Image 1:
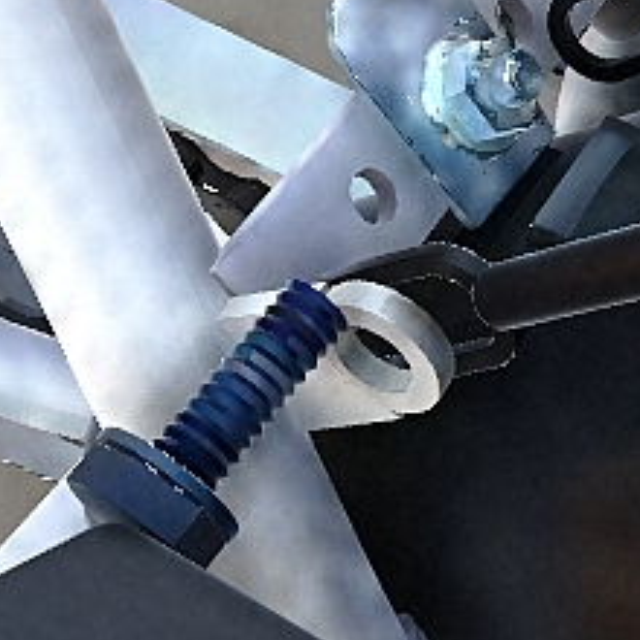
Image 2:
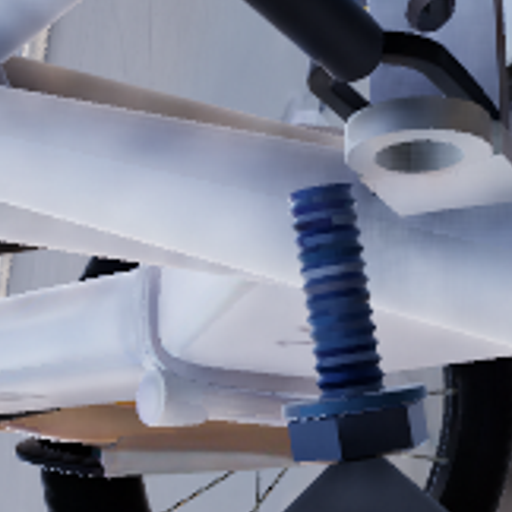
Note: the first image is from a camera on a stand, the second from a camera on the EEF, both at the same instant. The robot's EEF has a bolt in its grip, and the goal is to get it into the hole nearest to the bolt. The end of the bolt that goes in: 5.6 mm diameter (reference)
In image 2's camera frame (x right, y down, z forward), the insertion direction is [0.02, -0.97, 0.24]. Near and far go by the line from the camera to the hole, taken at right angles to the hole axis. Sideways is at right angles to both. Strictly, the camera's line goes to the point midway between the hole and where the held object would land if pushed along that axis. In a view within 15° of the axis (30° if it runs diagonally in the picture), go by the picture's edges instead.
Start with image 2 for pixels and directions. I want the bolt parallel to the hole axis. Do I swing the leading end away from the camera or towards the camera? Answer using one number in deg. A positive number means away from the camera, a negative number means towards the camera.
11

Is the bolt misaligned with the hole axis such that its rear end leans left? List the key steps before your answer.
Leading end at (320, 191)
20 mm back along its center line: (358, 430)
If it were straight, that would be at (317, 432)
The difference has a component of 40.1 px right
At about 12.51 px/mm, that's 40.1 / 12.51 = 3.2 mm
Its rear end leans asin(3.2 / 20) = 9° that way, so its leading end points left
Answer: No

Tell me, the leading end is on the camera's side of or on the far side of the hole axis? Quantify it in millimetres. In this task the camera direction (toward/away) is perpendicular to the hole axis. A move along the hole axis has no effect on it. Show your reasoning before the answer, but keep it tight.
Image 2: leading end at (320, 191), hole at (418, 157)
Image 1: leading end at (317, 305), hole at (372, 360)
Let g be the gap along the axis, d the offset away from image 2's camera, and s the offset to the right in image 2
s ≈ -8.1 mm
In image 2 it looks 2.5 mm out along the axis: 0.93 g + 0.37 d + 0.02 s = 2.5
In image 1 it looks -5.8 mm across the axis (right is positive): -0.76 d + 0.65 s = -5.8
Solving: g = 2.6 mm, d = 0.7 mm
Answer: 0.7 mm to the far side

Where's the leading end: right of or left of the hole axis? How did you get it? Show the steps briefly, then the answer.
Leading end at (320, 191), hole at (418, 157)
Gap along the axis ≈ 2.6 mm
Pushed straight in, it lands at (320, 161)
Its miss has a component of 97.9 px left
Scale that way ≈ 12.12 px/mm
Offset = 97.9 / 12.12 = 8.1 mm
Answer: Left
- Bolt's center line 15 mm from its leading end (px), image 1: (191, 457)
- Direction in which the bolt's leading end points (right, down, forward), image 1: [0.55, -0.76, 0.35]
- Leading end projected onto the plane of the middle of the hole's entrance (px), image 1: (335, 282)
